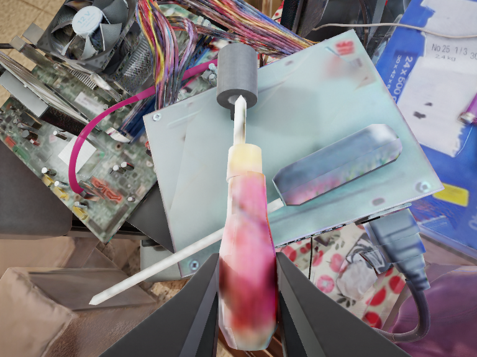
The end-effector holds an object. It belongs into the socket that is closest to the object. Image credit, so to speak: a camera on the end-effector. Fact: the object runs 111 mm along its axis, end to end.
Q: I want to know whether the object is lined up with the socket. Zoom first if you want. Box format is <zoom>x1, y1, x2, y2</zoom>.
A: <zoom>180, 60, 300, 180</zoom>
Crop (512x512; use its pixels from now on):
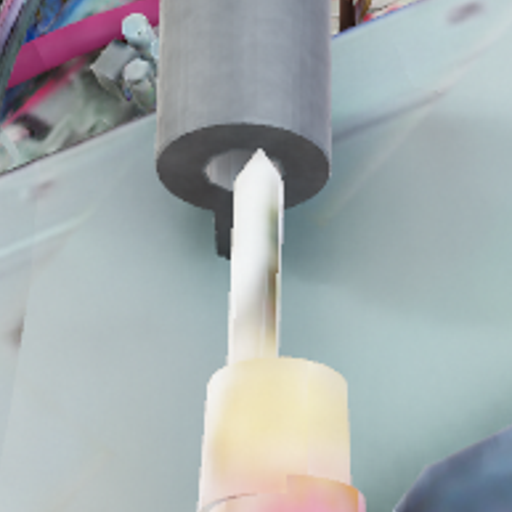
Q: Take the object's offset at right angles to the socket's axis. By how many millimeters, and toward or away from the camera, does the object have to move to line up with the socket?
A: 9.2 mm away from the camera.
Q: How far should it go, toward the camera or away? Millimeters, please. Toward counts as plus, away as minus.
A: -9.2 mm
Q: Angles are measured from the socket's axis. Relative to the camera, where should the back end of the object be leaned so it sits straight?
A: Away from the camera
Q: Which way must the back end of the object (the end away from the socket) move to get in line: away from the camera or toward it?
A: Away from the camera
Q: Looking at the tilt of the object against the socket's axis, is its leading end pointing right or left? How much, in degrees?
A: right, 1°
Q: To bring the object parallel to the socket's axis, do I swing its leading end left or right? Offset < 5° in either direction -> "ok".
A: ok
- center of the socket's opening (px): (243, 172)
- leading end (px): (260, 147)
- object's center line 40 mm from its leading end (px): (250, 463)
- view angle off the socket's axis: 60°
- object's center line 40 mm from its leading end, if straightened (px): (256, 475)
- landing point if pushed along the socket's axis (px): (260, 131)
